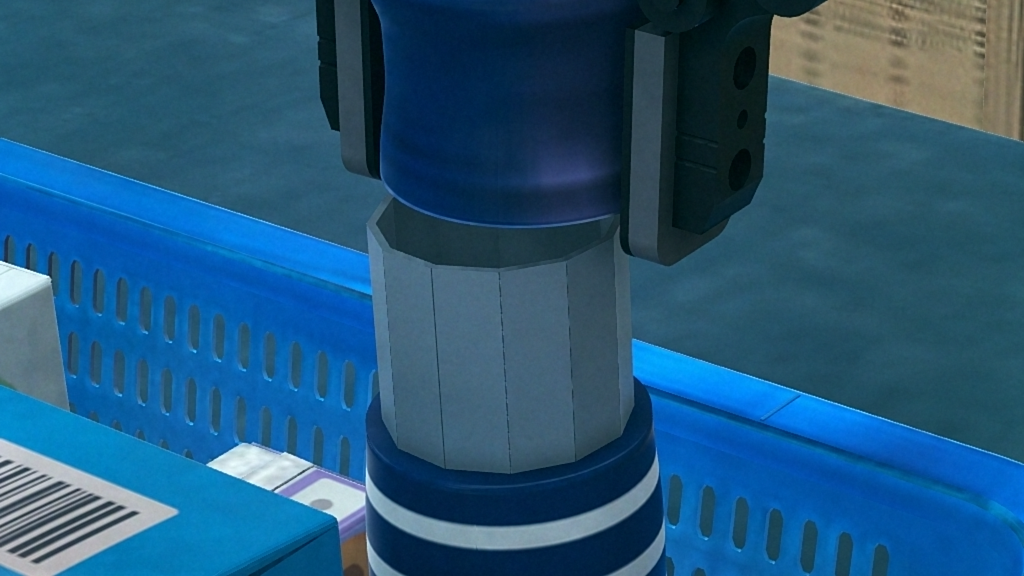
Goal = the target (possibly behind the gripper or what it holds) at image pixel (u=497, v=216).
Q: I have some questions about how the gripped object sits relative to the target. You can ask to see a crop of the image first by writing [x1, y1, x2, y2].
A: [260, 0, 820, 560]
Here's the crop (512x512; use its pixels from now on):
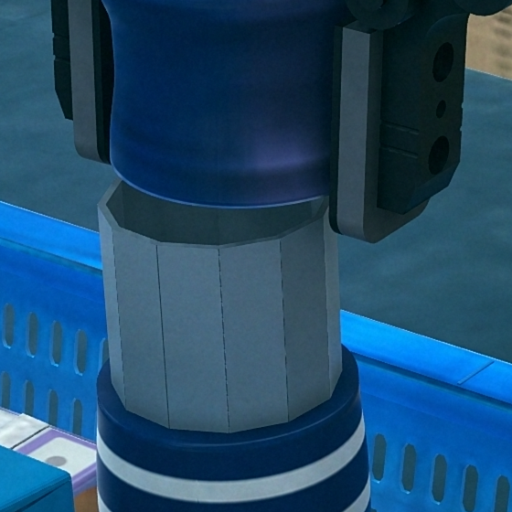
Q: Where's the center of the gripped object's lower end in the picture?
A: (248, 149)
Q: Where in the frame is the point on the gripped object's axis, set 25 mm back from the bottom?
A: (243, 10)
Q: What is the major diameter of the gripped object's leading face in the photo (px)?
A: 278 px
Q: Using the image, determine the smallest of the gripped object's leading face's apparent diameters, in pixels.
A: 112 px
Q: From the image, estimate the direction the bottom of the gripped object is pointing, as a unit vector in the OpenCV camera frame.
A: [0.04, 0.90, 0.44]
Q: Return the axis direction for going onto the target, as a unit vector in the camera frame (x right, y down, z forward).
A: [0.05, 0.90, 0.43]
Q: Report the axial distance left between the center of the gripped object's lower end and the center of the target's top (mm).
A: 10 mm
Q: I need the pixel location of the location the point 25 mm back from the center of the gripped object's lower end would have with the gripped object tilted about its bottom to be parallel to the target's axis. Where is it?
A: (241, 9)
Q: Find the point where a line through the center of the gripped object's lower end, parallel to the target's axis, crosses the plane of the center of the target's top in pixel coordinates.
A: (251, 201)
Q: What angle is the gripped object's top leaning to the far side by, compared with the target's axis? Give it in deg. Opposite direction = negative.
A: -1
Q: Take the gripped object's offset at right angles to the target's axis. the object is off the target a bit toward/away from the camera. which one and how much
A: toward, 2 mm
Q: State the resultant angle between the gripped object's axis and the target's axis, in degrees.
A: 1°
